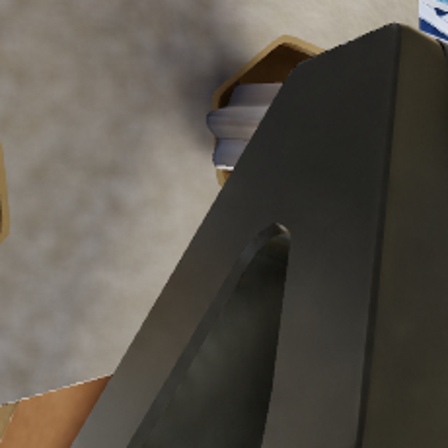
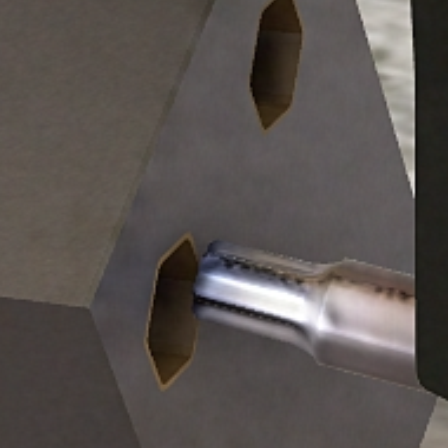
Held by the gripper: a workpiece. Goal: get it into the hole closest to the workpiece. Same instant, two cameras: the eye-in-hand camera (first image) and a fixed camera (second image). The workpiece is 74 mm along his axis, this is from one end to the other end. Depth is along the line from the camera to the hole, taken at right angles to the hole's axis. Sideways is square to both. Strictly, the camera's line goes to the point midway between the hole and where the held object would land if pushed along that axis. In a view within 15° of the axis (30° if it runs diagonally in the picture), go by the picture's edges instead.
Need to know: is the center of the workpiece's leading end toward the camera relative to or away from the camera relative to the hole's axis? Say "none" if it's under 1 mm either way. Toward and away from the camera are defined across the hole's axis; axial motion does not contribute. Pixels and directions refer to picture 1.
toward
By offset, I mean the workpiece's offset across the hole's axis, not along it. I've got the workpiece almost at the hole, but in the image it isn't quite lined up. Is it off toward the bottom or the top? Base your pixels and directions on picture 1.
bottom
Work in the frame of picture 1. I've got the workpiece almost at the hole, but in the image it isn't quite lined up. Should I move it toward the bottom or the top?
top
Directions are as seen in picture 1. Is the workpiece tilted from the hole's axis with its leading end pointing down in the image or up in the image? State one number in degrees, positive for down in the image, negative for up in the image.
11
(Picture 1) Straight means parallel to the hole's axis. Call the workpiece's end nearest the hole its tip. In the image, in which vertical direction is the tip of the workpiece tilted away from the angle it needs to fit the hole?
Down
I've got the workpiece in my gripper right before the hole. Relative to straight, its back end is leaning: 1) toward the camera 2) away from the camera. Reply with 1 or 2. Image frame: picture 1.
1
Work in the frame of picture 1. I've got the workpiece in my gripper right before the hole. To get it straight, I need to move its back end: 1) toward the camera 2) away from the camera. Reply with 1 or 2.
2
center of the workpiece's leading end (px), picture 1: (244, 133)
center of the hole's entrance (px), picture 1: (288, 124)
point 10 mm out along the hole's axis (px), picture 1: (352, 152)
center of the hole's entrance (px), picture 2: (175, 311)
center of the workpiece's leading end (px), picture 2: (201, 277)
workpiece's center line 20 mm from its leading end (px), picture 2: (392, 326)
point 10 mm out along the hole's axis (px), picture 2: (269, 323)
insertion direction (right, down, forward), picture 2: [-0.93, -0.12, 0.33]
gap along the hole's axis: 1 mm
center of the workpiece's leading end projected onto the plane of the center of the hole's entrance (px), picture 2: (191, 276)
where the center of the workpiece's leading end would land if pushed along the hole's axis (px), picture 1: (238, 130)
